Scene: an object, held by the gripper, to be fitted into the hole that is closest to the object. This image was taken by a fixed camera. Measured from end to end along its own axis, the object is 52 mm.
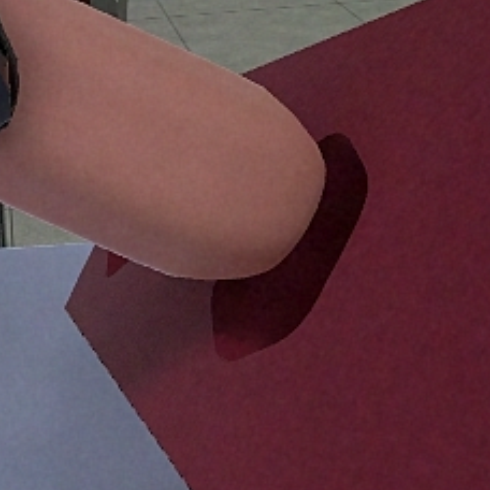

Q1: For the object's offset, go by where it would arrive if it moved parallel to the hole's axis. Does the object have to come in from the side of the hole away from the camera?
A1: No

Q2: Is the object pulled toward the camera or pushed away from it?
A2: pulled

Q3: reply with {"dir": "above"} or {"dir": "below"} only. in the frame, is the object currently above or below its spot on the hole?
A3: {"dir": "above"}

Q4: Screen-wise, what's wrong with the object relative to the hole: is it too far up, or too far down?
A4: It's too far up on the screen.

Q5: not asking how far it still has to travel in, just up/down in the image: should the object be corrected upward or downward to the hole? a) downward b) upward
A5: a
